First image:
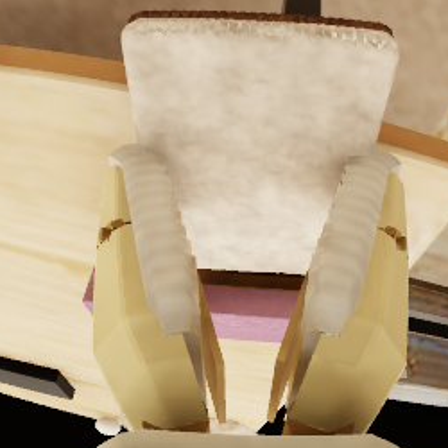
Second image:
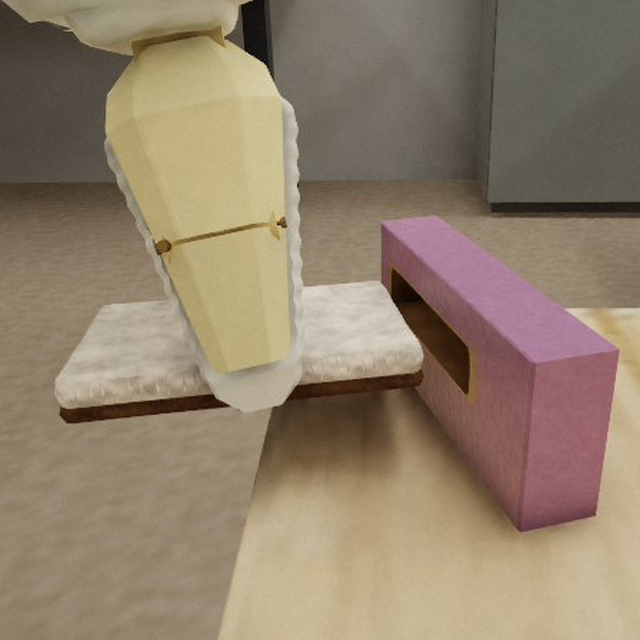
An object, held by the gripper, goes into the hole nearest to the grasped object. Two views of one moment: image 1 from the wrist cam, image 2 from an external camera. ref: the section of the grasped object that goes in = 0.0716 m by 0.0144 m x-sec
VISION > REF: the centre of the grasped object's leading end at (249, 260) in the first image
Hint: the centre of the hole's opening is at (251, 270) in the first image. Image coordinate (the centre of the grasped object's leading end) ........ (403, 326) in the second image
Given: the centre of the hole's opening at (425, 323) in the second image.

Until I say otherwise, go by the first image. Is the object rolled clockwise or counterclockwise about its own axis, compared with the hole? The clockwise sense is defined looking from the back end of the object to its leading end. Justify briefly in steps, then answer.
Across its leading end, its midline runs from (166, 256) to (332, 263)
Matched to the hole, that would run from (167, 249) to (332, 270)
So it's rolled about 6° counterclockwise
Final answer: counterclockwise
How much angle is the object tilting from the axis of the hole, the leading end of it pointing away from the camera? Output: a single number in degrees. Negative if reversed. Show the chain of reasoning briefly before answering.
If it were straight, the object would be seen about 35° from end-on
It's seen about 34° from end-on
Its back end leans 35 - 34 = 1° towards the camera, so its leading end points away from the camera
Final answer: 1
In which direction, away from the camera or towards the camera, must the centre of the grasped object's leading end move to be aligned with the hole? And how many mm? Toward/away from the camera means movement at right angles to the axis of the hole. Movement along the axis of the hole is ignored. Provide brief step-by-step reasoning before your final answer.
The first image: leading end at (249, 260), hole at (251, 270)
The second image: leading end at (403, 326), hole at (425, 323)
Let g be the gap along the axis, d the offset away from the first image's camera, and s the offset to the right in the first image
s ≈ -0.1 mm
In the first image it looks 4.3 mm out along the axis: 0.55 g + 0.83 d = 4.3
In the second image it looks 7.4 mm out along the axis: 0.94 g + 0.06 d + 0.32 s = 7.4
Solving: g = 7.9 mm, d = -0.1 mm
Final answer: away, 0.1 mm
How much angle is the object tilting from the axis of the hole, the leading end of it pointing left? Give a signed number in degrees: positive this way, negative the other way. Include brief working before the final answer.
Leading end at (249, 260)
50 mm back along its center line: (253, 173)
If it were straight, that would be at (233, 174)
The difference has a component of 19.6 px right
At about 3.06 px/mm, that's 19.6 / 3.06 = 6.4 mm
Its back end leans asin(6.4 / 50) = 7° that way, so its leading end points left
Final answer: 7
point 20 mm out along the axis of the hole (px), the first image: (246, 242)
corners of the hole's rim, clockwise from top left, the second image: (391, 265), (470, 348), (468, 398), (391, 305)
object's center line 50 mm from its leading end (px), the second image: (254, 341)
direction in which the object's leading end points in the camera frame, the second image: [0.99, -0.09, 0.12]
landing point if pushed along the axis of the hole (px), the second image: (425, 323)
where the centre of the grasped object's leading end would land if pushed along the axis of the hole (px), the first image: (251, 270)
